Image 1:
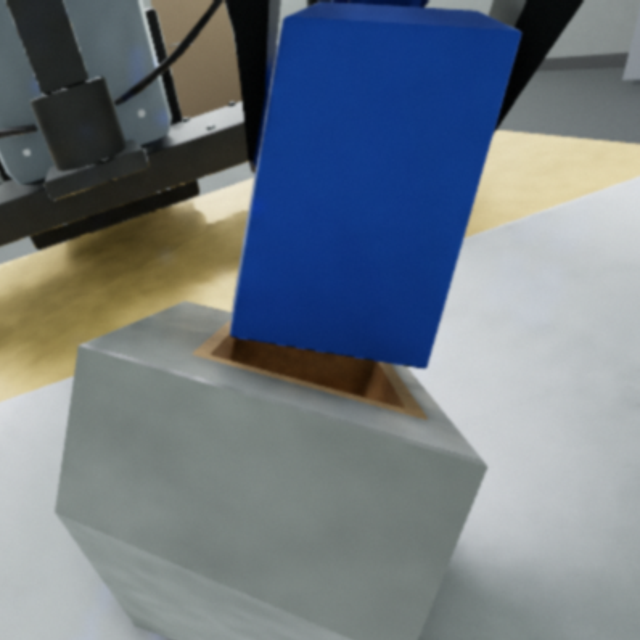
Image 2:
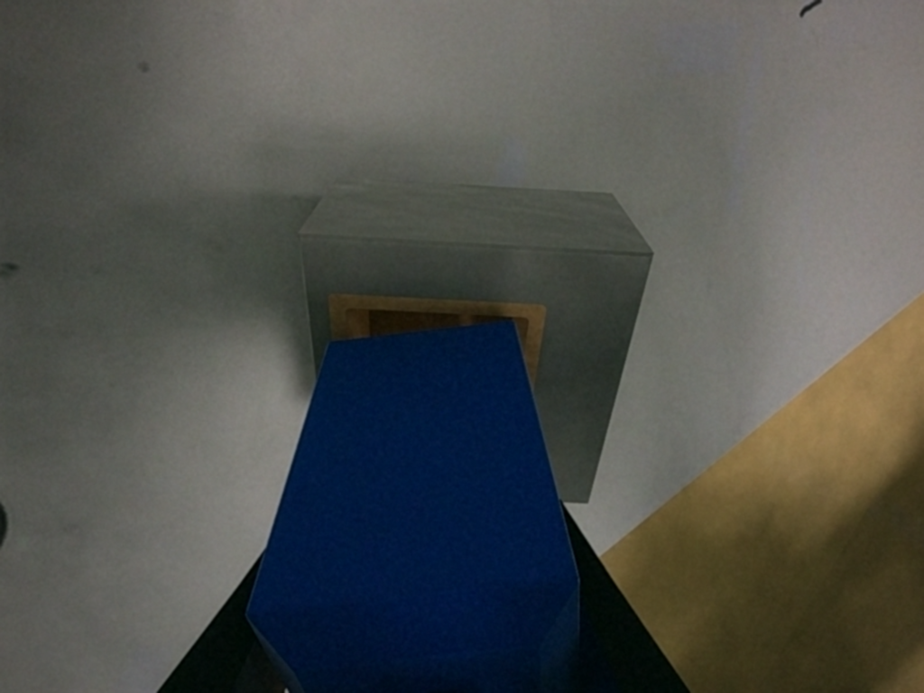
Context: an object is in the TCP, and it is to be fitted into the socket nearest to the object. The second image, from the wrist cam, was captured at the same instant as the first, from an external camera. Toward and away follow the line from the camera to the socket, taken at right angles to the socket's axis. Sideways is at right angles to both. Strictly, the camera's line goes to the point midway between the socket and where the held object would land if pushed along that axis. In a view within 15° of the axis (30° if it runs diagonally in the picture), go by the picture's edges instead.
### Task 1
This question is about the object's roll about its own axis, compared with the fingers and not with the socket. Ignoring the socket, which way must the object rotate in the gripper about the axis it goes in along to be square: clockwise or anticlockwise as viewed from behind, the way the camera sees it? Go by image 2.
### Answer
clockwise

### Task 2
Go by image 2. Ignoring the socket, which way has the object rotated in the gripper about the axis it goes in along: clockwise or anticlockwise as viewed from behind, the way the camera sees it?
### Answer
anticlockwise

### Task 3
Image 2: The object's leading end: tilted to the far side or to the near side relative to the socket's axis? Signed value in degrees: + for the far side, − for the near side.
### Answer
1

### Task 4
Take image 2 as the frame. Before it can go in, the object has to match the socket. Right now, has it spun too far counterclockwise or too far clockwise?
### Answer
counterclockwise

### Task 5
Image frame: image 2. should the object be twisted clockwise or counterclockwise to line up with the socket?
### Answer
clockwise

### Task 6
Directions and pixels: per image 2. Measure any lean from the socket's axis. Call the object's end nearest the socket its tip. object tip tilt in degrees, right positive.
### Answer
-3

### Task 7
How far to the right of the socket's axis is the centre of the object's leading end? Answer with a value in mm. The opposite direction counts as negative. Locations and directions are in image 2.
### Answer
-0.1
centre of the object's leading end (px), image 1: (310,331)
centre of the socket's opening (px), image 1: (303,357)
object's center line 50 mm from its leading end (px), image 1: (349,148)
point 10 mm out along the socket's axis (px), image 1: (312,324)
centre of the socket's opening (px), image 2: (434,384)
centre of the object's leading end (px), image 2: (433,402)
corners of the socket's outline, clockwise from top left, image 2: (344,307), (529,317), (510,449), (354,442)
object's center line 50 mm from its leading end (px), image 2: (433,569)
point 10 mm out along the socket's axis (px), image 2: (432,408)
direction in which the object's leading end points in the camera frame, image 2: [-0.04, -0.54, 0.84]
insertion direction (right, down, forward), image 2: [0.01, -0.54, 0.84]
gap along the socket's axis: 7.9 mm
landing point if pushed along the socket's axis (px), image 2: (434,384)
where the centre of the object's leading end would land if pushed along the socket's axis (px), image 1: (303,357)
